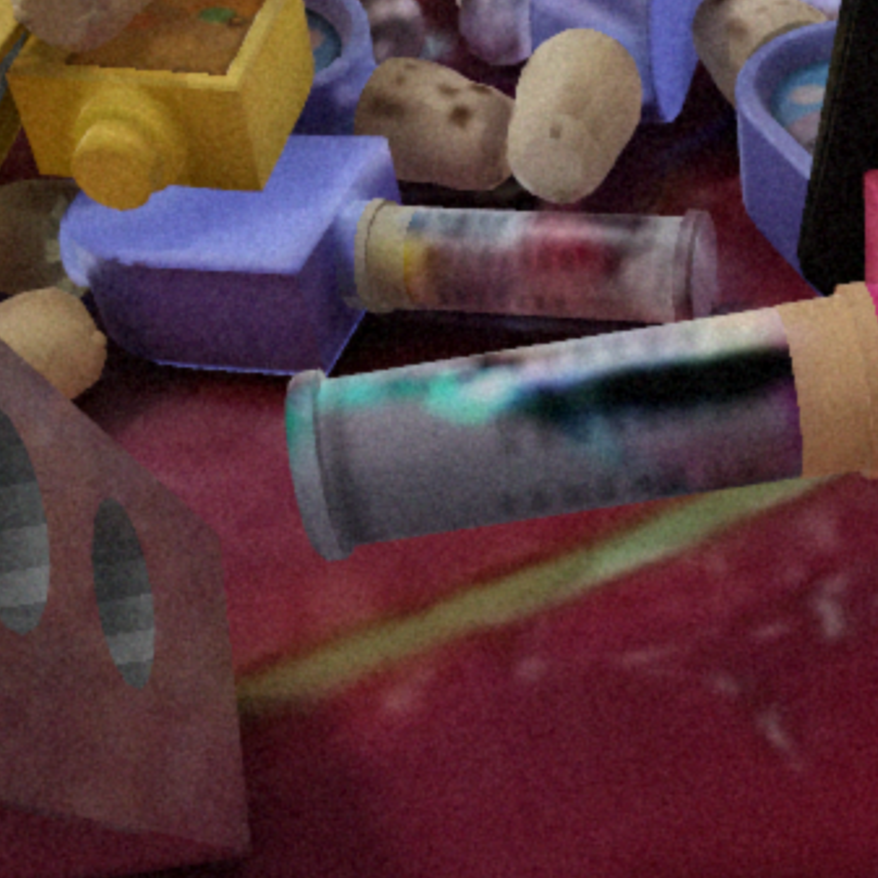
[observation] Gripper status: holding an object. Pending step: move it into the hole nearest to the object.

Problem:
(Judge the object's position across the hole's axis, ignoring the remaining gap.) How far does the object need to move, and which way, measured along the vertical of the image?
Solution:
11.6 mm toward the bottom
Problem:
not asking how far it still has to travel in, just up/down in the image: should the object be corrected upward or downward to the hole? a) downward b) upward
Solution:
a
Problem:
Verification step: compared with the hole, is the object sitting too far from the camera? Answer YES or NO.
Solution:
NO
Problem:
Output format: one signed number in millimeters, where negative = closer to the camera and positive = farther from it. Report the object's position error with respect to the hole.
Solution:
-3.1
